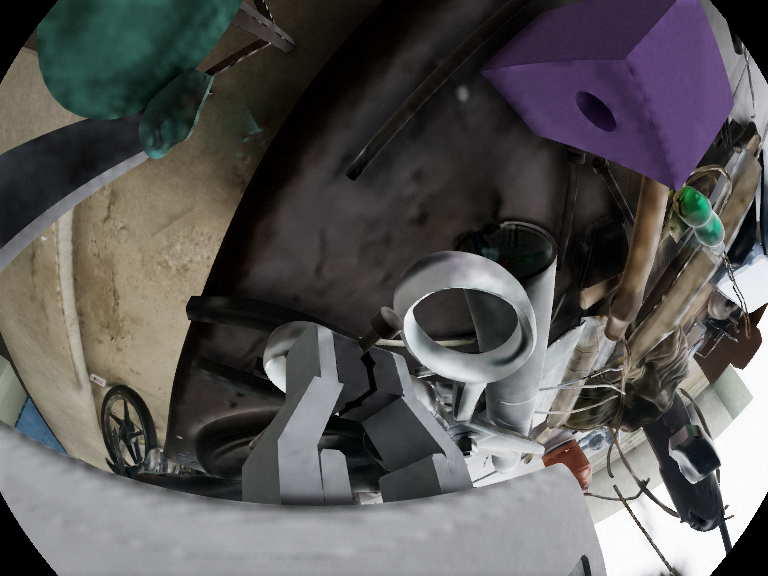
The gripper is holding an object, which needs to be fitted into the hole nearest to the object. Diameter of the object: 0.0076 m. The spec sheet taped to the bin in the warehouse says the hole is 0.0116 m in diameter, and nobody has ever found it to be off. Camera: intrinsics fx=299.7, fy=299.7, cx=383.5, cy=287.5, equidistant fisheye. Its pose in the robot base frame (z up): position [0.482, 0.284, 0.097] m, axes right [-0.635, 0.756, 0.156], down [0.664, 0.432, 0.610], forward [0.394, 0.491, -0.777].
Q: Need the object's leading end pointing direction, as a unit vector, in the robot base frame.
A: [-1.00, -0.01, 0.02]
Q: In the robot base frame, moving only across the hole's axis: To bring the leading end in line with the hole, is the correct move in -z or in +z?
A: +z
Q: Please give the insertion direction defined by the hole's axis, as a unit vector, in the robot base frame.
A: [-1.00, 0.00, 0.00]
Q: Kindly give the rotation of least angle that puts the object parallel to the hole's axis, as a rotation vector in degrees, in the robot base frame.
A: [0, -1, 0]
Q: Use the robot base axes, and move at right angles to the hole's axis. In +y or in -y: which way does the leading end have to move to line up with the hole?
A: -y
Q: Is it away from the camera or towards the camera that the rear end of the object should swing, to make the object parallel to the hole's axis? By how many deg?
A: Towards, 1°
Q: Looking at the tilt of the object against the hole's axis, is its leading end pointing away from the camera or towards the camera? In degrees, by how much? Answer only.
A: Towards, 1°
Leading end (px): [392, 318]
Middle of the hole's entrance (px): [595, 111]
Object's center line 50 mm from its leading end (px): [299, 404]
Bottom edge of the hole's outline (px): [614, 131]
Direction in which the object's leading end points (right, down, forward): [0.63, -0.66, -0.41]
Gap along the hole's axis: 70.9 mm
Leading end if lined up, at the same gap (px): [390, 321]
